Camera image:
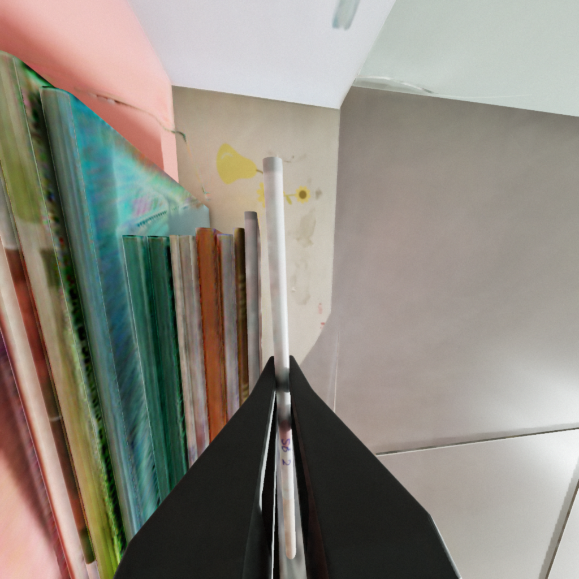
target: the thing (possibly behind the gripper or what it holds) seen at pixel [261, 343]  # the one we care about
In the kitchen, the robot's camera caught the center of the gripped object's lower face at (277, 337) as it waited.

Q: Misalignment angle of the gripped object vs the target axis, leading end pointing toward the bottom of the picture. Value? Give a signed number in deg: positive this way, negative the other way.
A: 1
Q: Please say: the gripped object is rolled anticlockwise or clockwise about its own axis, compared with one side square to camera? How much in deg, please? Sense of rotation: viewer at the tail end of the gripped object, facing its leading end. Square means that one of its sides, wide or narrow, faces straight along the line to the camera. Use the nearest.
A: Anticlockwise, 30 degrees
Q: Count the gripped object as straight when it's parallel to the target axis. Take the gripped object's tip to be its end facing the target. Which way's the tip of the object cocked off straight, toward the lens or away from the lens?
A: Away
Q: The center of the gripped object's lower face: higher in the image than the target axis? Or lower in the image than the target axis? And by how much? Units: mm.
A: Higher, 4.8 mm
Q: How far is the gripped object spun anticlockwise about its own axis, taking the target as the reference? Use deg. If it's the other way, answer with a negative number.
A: 6
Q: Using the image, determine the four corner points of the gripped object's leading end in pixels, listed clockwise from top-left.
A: (261, 157), (273, 211), (281, 376), (285, 558)
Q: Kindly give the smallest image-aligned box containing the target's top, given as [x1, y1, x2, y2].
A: [257, 210, 262, 541]
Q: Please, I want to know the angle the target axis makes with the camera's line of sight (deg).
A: 89 degrees
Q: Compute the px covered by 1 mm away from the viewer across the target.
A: 0.0
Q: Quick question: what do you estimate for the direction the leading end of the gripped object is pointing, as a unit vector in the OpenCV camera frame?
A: [-1.00, 0.05, -0.05]
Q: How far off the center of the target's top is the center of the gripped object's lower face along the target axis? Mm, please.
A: 13.9 mm
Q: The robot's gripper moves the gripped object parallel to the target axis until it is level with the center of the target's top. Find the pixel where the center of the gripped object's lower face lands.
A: (261, 337)
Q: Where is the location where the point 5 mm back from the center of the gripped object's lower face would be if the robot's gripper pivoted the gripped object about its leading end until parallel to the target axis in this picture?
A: (283, 336)
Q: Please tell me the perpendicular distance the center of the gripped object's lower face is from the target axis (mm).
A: 31.9 mm
